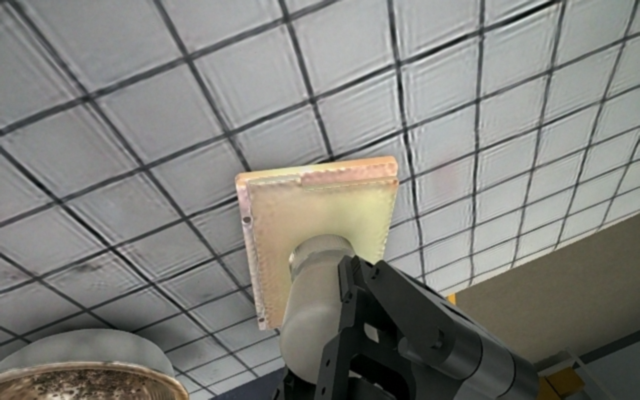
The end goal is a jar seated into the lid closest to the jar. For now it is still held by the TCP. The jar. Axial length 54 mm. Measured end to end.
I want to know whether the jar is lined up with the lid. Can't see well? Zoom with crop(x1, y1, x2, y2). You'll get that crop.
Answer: crop(250, 220, 420, 390)
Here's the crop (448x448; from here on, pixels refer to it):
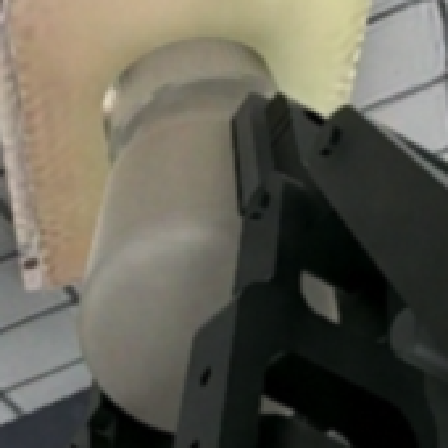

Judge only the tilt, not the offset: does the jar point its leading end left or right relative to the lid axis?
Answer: Right

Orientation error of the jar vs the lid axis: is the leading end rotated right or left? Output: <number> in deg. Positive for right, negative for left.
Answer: +11

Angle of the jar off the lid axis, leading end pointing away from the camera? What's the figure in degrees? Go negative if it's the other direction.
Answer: +24

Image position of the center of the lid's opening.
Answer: (200, 138)

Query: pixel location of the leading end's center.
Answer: (210, 173)

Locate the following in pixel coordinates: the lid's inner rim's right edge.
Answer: (279, 111)

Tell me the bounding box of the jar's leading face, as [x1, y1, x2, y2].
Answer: [124, 95, 296, 246]

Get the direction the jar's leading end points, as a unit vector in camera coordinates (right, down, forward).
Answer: [0.04, -0.28, 0.96]

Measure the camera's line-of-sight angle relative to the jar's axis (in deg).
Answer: 32°

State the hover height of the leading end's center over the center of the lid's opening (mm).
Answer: 11 mm

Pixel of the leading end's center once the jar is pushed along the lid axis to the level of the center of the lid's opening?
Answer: (198, 139)

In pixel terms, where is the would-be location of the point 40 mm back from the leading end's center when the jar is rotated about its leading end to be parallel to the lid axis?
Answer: (262, 330)

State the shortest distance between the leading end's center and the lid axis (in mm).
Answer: 0 mm
